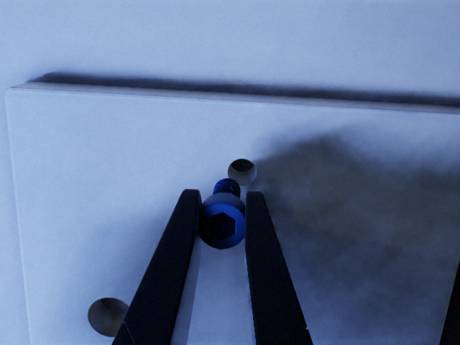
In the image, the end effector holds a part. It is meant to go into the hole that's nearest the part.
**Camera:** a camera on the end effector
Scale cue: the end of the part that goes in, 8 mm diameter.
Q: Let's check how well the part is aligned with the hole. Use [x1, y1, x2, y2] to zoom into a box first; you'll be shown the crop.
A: [180, 150, 280, 250]
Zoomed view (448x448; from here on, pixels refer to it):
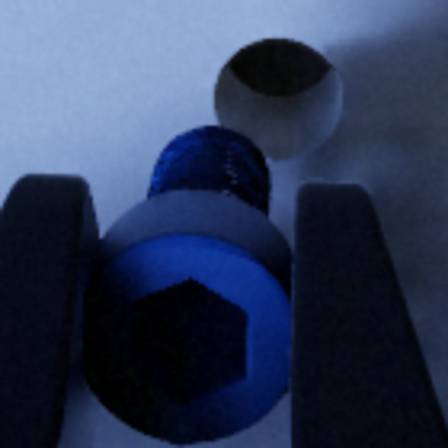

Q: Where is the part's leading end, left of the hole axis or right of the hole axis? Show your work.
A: Leading end at [211, 180], hole at [278, 99]
Gap along the axis ≈ 8.6 mm
Pushed straight in, it lands at [216, 137]
Its miss has a component of 59.0 px left
Scale that way ≈ 13.9 px/mm
Offset = 59.0 / 13.9 = 4.2 mm
Answer: Left

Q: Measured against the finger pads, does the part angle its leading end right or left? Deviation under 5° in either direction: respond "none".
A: none

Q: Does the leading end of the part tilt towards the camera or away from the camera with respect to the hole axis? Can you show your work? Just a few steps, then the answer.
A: If it were straight, the part would be seen about 21° from end-on
It's seen about 18° from end-on
Its back end leans 21 - 18 = 3° towards the camera, so its leading end points away from the camera
Answer: Away

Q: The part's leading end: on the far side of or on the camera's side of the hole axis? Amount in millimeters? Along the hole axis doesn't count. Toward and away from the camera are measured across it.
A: 3.1 mm to the far side

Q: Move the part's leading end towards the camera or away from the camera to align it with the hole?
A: Towards
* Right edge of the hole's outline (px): [341, 104]
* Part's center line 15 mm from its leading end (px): [199, 257]
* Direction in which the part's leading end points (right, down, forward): [0.04, -0.28, 0.96]
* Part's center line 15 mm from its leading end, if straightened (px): [201, 268]
